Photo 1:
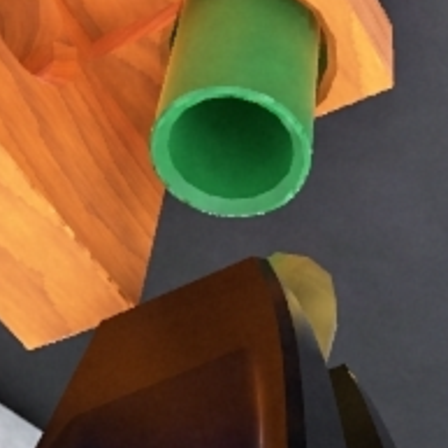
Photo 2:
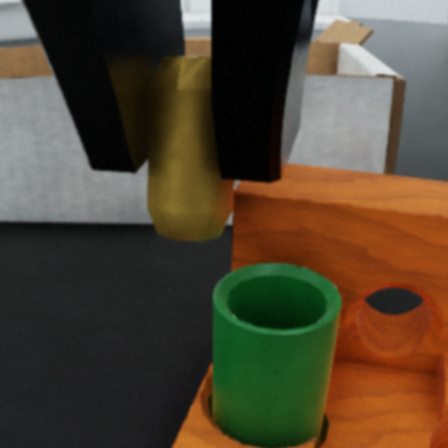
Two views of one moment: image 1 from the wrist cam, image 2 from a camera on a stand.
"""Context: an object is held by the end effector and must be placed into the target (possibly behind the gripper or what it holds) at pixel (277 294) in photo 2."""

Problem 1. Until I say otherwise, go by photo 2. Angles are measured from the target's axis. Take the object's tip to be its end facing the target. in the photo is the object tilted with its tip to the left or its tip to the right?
left

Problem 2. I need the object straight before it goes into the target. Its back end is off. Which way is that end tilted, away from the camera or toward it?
Away from the camera.

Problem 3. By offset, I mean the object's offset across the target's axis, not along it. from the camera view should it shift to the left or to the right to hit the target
to the right

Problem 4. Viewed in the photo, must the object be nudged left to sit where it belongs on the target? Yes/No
No
